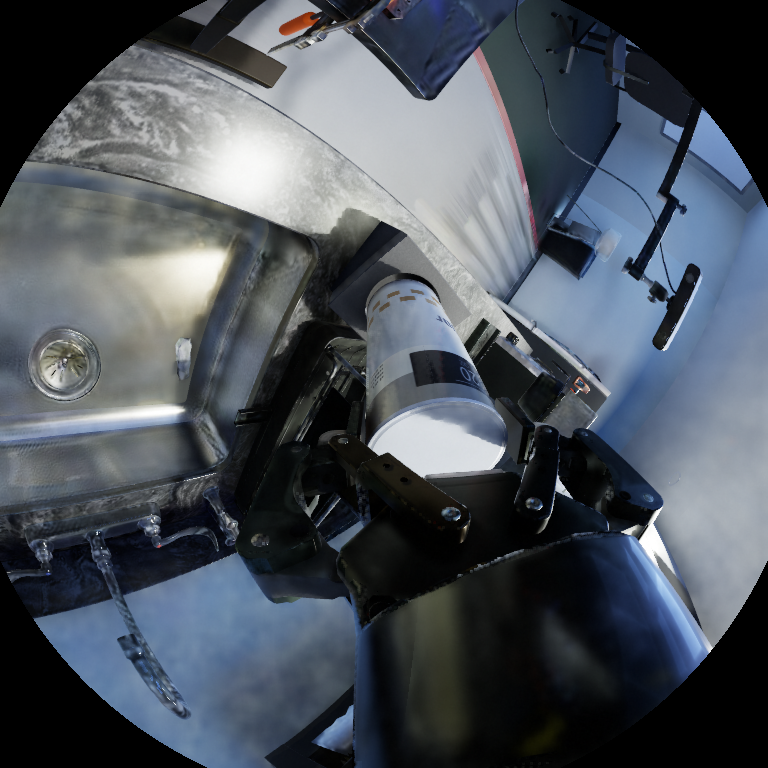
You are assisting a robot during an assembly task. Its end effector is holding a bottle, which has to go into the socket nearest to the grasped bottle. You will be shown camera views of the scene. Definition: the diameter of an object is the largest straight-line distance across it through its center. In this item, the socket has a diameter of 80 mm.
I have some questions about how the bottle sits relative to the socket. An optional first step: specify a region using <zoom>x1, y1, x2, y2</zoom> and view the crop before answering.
<zoom>250, 240, 580, 570</zoom>
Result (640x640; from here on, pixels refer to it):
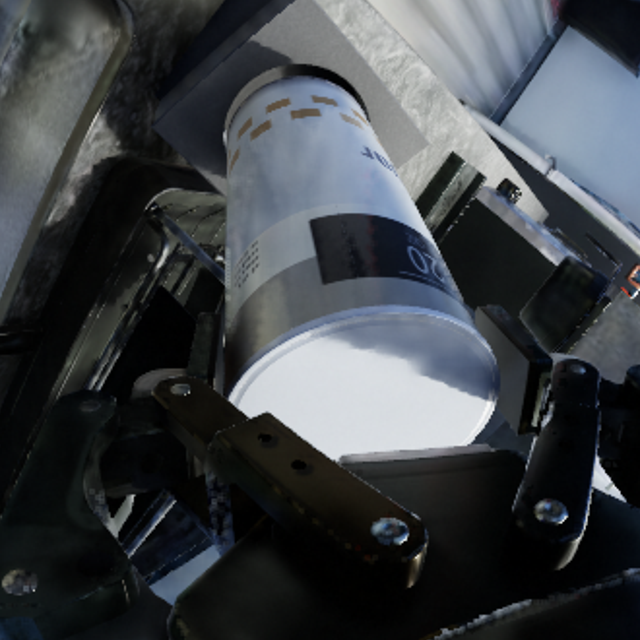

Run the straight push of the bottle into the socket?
Not yet. Tilt the bottle's back end 2.9° to the near side, pivoting on its leading end. Then guide it straight in.
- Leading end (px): [298, 144]
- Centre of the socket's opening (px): [298, 135]
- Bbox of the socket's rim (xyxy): [223, 63, 370, 201]
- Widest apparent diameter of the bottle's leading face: 144 px
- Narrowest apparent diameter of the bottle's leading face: 130 px
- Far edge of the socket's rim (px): [319, 198]
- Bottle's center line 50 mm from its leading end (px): [310, 189]
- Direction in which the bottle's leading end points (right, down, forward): [-0.04, -0.60, 0.80]
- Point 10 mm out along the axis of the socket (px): [300, 142]

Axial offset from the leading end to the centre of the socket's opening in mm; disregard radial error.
Unclear at this size: about 3 to 34 mm. A closer look would settle it.
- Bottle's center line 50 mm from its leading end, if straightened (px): [311, 183]
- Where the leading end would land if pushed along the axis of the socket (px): [295, 135]
